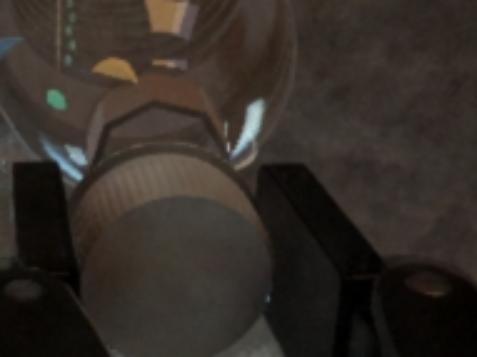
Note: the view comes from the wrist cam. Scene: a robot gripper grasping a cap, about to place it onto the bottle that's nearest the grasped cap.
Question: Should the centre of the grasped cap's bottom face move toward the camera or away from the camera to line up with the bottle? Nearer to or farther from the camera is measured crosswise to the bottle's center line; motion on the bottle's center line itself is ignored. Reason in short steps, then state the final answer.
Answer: Leading end at (158, 233), bottle at (159, 163)
Gap along the axis ≈ 25.1 mm
Pushed straight on, it lands at (146, 155)
Its miss has a component of 10.1 px toward the camera
Scale that way ≈ 5.07 px/mm
Offset = 10.1 / 5.07 = 2.0 mm
=> Away
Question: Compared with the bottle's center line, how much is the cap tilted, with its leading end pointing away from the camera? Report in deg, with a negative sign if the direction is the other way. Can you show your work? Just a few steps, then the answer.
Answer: Leading end at (158, 233)
10 mm back along its center line: (169, 264)
If it were straight, that would be at (164, 271)
The difference has a component of 5.6 px toward the camera
At about 5.76 px/mm, that's 5.6 / 5.76 = 1.0 mm
Its rear end leans asin(1.0 / 10) = 6° that way, so its leading end points away from the camera
=> 6
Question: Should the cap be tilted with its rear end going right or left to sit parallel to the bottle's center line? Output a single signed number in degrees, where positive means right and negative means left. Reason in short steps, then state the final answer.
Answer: Leading end at (158, 233)
10 mm back along its center line: (169, 264)
If it were straight, that would be at (164, 271)
The difference has a component of 6.8 px right
At about 6.99 px/mm, that's 6.8 / 6.99 = 1.0 mm
Its rear end leans asin(1.0 / 10) = 6° that way, so its leading end points left
=> -6
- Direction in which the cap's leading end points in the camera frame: [-0.04, -0.36, 0.93]
